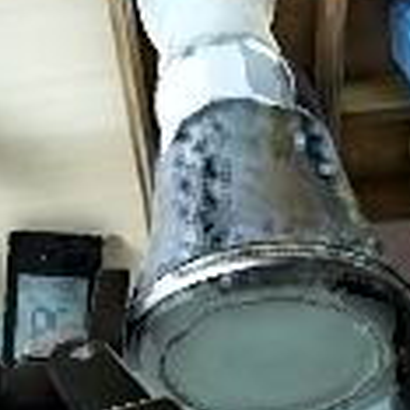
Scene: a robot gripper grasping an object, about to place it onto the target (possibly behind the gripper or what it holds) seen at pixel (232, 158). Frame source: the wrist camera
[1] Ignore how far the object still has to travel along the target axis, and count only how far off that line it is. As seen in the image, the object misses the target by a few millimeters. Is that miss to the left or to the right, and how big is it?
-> To the right, 3 mm

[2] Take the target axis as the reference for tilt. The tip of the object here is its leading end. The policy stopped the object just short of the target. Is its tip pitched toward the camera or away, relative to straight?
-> Its tip is pitched toward the camera.

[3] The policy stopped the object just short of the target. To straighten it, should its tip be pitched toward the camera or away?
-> Its tip should be pitched away from the camera.

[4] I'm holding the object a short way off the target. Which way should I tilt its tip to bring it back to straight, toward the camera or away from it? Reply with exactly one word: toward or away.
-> away

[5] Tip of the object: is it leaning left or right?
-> Right.

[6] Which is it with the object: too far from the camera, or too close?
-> Too close to the camera, 4 mm.

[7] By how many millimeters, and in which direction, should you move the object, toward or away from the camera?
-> 4 mm away from the camera

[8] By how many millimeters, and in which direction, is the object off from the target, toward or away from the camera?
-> 4 mm toward the camera
